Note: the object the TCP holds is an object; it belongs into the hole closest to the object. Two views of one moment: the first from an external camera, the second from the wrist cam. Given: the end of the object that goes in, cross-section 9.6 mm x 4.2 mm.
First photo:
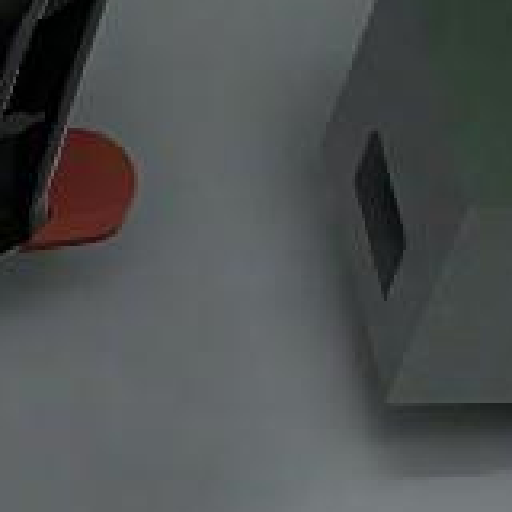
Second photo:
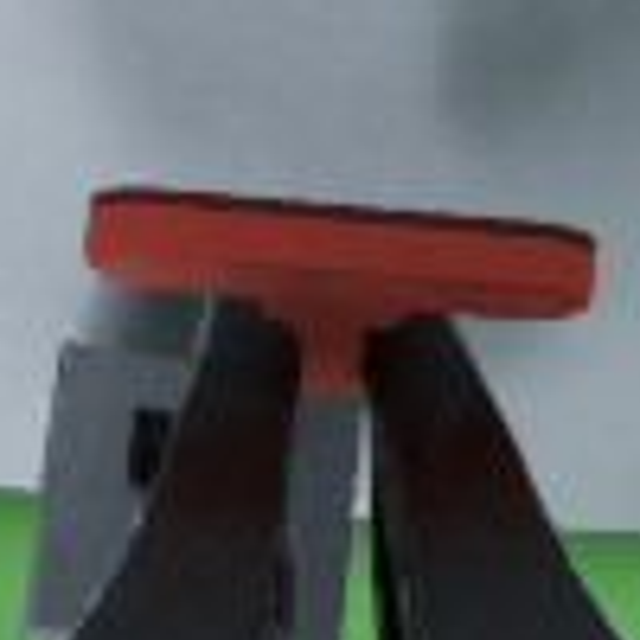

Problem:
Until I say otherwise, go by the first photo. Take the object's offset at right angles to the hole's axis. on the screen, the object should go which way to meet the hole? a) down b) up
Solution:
a

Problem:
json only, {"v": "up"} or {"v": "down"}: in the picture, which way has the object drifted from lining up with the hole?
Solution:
{"v": "up"}

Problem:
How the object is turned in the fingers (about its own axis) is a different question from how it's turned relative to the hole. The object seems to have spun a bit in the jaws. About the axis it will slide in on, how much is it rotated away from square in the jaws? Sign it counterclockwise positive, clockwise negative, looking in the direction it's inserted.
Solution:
-5°

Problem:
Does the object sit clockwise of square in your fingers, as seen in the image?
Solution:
Yes

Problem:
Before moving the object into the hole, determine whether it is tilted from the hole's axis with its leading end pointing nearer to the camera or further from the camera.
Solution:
further

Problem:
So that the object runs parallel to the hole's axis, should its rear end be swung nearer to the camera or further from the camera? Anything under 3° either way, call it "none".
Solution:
further

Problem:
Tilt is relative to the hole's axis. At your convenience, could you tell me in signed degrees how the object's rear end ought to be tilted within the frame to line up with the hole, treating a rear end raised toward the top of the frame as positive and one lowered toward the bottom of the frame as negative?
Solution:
+6°

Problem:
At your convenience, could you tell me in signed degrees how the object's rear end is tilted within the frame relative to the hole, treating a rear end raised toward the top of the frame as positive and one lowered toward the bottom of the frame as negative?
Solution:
-6°

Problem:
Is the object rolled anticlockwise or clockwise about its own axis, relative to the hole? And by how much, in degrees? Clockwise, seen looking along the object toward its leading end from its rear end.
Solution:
1° anticlockwise

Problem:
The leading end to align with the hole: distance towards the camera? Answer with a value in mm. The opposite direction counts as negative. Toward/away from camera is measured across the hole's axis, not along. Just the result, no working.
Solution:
8.5
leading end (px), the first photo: [129, 177]
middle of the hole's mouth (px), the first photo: [380, 211]
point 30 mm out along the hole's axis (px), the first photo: [26, 214]
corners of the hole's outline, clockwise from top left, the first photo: [375, 122], [407, 245], [384, 302], [353, 179]
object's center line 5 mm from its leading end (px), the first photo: [75, 183]
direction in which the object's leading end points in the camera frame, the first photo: [0.90, -0.13, 0.42]
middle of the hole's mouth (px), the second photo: [201, 457]
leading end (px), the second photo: [329, 372]
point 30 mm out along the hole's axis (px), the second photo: [251, 388]
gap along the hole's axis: 19.0 mm
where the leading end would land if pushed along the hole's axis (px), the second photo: [289, 416]
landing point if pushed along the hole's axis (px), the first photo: [347, 176]

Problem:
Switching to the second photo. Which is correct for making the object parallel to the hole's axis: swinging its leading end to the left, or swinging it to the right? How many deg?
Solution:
11° left

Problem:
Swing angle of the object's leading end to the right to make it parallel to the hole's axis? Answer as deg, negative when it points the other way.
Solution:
-11

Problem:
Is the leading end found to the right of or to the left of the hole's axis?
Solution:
right

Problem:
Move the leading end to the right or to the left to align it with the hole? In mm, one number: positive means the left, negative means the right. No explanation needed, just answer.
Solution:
8.0
